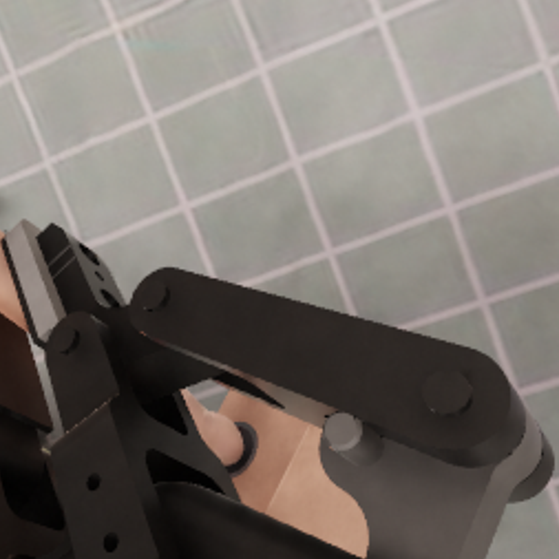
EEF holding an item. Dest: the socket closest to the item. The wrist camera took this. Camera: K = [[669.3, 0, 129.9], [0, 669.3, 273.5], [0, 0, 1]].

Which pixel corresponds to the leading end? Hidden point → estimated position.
[235, 454]
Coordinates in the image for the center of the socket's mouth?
[232, 449]
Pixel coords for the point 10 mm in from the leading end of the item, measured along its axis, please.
[216, 439]
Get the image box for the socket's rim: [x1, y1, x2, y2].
[211, 426, 253, 474]
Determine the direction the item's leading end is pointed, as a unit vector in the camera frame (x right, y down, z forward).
[0.66, 0.58, 0.48]
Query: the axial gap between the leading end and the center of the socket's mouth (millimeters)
1.6 mm
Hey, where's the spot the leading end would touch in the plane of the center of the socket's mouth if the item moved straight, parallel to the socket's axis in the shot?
[238, 456]
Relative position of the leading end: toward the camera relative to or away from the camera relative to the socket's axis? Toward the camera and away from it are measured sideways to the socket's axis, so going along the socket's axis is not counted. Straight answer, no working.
Toward
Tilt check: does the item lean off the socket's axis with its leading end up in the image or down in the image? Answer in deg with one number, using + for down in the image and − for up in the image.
+1
